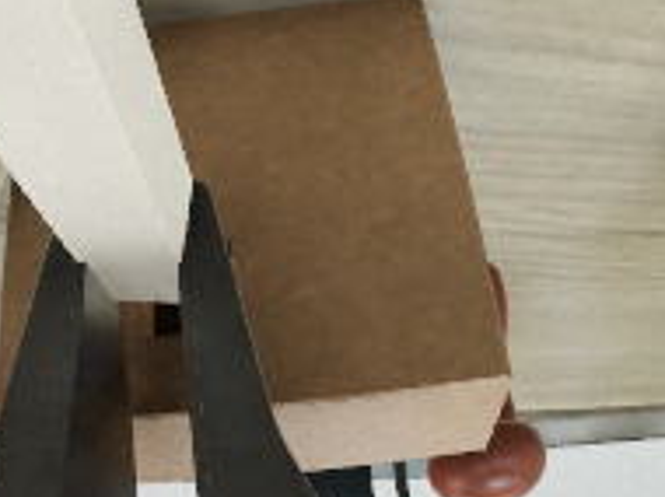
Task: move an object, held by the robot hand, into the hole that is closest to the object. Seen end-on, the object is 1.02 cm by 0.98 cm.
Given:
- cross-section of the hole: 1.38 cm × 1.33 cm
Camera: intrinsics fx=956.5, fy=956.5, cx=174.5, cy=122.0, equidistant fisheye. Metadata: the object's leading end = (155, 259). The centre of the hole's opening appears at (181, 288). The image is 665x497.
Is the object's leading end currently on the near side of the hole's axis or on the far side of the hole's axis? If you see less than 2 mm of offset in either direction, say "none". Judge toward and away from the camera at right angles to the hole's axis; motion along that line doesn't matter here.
near side
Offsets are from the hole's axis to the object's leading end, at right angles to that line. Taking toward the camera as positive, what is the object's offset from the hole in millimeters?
7 mm
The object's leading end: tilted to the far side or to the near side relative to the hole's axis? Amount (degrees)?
11.9° to the far side
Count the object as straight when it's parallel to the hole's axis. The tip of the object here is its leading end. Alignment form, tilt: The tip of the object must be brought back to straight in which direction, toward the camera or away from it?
The tip must be brought back 11.9° toward the camera.
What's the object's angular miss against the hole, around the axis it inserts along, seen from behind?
8.1 degrees clockwise
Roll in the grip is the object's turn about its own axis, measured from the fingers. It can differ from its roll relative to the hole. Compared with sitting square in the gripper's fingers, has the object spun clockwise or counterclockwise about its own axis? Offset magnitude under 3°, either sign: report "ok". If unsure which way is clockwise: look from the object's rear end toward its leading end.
clockwise
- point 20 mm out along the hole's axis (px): (153, 204)
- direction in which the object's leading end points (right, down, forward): [0.14, 0.44, 0.89]
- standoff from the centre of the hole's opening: 20 mm
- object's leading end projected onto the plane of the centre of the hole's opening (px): (184, 337)
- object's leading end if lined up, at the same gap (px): (153, 204)
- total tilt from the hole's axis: 12.1°
